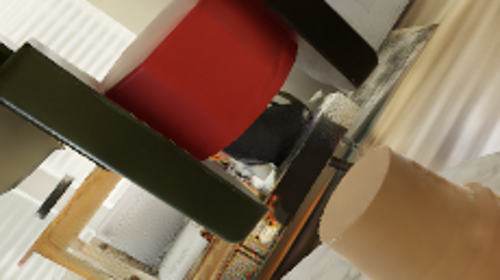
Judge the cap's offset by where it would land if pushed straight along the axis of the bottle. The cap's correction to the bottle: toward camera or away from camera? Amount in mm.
Toward camera, 3.8 mm.

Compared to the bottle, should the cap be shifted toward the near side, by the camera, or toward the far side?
Toward the near side, 3.8 mm.

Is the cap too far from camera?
Yes

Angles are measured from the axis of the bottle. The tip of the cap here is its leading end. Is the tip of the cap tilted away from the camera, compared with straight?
Yes

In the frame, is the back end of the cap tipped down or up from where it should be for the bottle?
up

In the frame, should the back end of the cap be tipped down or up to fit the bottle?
down

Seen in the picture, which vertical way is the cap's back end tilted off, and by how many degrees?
Up, 4°

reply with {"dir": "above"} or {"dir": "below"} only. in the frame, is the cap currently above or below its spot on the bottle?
{"dir": "above"}
